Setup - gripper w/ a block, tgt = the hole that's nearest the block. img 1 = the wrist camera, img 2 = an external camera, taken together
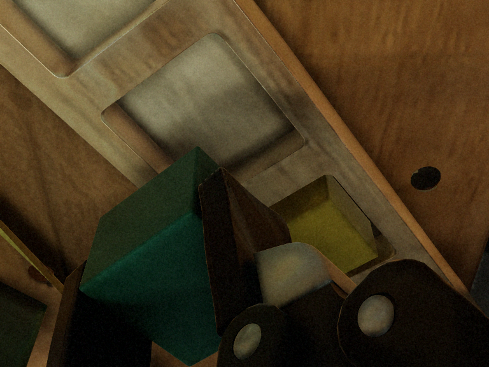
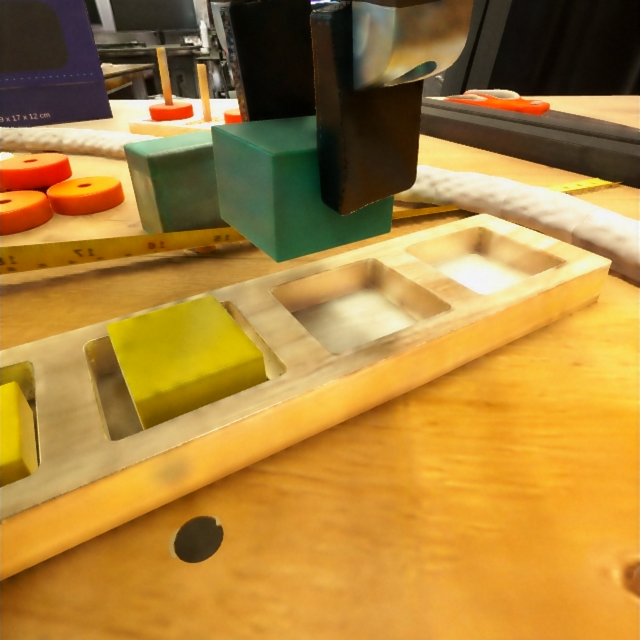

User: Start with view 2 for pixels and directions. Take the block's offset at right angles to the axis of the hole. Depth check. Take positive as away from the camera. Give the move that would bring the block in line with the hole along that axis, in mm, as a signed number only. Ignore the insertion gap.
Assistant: -3.0
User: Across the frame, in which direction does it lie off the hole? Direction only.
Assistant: left
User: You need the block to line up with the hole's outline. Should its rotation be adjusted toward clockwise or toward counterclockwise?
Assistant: It should be adjusted toward clockwise.
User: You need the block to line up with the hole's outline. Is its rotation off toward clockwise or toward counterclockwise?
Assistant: It's off toward counterclockwise.
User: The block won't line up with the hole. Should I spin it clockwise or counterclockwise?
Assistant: Spin it 3° clockwise.
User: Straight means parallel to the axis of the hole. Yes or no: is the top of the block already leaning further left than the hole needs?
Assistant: no
